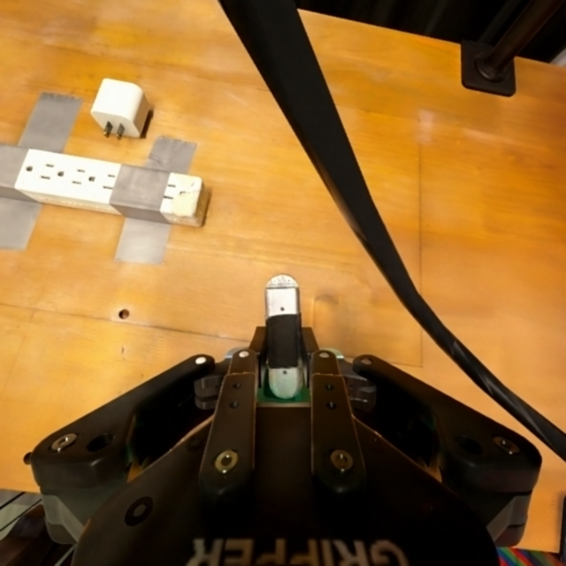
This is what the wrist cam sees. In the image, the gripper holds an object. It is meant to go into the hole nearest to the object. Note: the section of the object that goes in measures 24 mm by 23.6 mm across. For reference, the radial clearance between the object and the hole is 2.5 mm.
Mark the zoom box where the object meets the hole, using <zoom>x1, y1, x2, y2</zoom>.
<zoom>190, 300, 420, 530</zoom>
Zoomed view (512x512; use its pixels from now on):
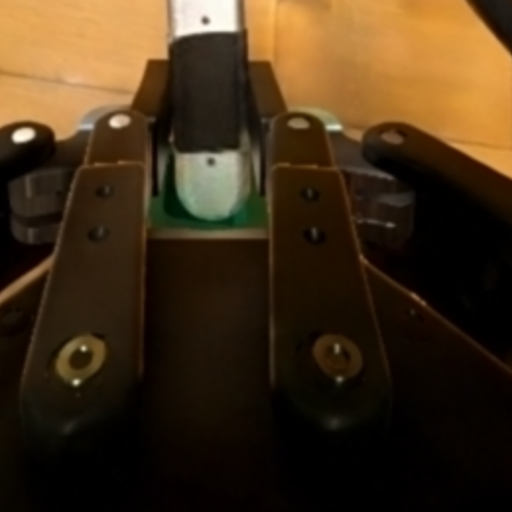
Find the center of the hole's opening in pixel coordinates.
(205, 188)
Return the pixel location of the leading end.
(214, 201)
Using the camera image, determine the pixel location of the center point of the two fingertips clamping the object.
(209, 91)
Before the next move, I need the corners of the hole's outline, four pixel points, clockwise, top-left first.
(169, 153), (242, 164), (247, 228), (161, 216)
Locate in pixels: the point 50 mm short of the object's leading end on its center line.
(208, 58)
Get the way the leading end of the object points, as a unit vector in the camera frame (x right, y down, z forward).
[0.04, 0.99, 0.14]
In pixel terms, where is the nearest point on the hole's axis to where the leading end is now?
(207, 180)
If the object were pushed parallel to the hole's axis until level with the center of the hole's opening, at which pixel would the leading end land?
(212, 209)
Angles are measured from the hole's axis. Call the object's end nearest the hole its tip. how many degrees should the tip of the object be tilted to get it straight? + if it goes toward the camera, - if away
-11°
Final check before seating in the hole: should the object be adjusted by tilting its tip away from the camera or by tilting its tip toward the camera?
It should be adjusted by tilting its tip 11° away from the camera.
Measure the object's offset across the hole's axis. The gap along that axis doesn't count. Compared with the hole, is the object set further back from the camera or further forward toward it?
Further forward
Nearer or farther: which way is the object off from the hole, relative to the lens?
Nearer
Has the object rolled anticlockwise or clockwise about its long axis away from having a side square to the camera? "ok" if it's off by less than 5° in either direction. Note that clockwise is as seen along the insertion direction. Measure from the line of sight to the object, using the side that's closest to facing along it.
ok
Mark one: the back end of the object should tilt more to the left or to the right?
right
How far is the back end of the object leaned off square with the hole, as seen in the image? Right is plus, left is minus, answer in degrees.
-14°
